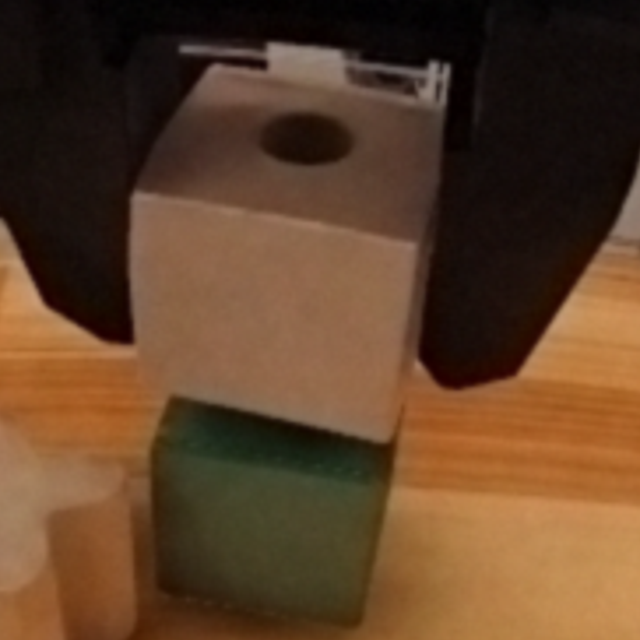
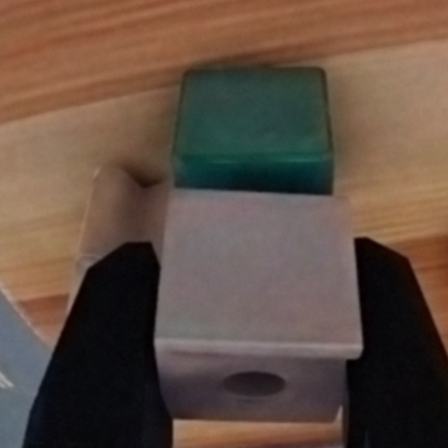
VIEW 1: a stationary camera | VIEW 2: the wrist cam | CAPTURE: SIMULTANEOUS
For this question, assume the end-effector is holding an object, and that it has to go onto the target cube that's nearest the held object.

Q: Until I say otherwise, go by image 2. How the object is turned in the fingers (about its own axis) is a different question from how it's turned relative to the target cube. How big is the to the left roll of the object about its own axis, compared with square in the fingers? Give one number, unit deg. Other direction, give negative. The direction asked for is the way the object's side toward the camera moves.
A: -7.4
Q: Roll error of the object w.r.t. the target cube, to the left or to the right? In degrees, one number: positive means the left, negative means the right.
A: -5.8
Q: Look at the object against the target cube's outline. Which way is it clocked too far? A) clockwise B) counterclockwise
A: A
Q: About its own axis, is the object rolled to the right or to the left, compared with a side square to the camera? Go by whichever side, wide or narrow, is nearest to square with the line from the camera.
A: right
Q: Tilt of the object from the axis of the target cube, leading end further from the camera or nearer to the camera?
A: nearer
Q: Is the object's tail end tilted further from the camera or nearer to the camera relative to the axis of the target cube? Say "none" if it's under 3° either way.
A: further
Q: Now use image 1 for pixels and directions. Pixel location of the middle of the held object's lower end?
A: (294, 338)
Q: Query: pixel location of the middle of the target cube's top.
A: (288, 386)
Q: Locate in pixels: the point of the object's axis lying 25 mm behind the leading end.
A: (302, 172)
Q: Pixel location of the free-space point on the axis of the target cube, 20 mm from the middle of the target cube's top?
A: (299, 254)
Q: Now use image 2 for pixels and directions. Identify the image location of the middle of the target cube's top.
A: (254, 216)
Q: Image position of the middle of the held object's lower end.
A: (255, 241)
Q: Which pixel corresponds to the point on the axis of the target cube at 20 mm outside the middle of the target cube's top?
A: (254, 301)
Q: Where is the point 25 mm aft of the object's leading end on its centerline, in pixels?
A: (254, 367)
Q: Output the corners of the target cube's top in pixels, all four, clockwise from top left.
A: (169, 159), (335, 155), (329, 266), (186, 269)
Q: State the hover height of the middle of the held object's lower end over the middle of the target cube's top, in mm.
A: 7.1 mm
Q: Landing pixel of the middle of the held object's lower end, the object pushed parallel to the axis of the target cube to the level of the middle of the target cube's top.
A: (255, 213)
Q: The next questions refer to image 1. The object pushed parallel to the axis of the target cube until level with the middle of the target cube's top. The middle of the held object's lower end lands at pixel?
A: (290, 382)
